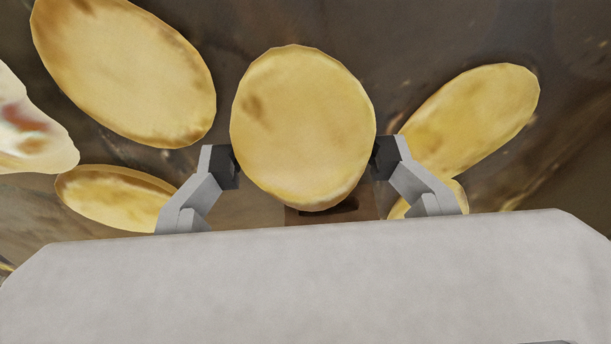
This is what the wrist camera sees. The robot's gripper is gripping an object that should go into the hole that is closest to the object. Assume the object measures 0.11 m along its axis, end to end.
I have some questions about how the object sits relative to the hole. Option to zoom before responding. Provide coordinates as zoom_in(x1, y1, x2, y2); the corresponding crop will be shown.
zoom_in(180, 0, 460, 280)
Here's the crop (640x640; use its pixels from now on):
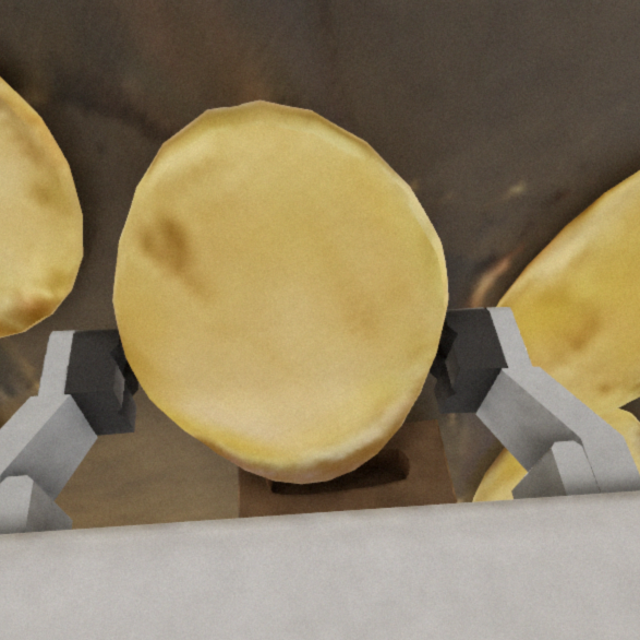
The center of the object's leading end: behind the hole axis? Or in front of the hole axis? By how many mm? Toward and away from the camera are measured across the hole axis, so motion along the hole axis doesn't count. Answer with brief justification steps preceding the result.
Leading end at (313, 475), hole at (336, 471)
Gap along the axis ≈ 1.3 mm
Pushed straight in, it lands at (313, 476)
Its miss has a component of 1.3 px toward the viewer
Scale that way ≈ 3.08 px/mm
Offset = 1.3 / 3.08 = 0.4 mm
So: In front, 0.4 mm
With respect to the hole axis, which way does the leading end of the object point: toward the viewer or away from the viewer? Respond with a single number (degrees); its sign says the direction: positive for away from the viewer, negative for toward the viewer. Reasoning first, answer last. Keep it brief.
Leading end at (313, 475)
50 mm back along its center line: (294, 368)
If it were straight, that would be at (294, 384)
The difference has a component of 16.6 px away from the viewer
At about 3.67 px/mm, that's 16.6 / 3.67 = 4.5 mm
Its back end leans asin(4.5 / 50) = 5° that way, so its leading end points toward the viewer
So: -5
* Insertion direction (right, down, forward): [0.12, 0.53, 0.84]
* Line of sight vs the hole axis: 24°
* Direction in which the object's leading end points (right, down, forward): [0.13, 0.60, 0.79]
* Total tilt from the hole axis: 5°
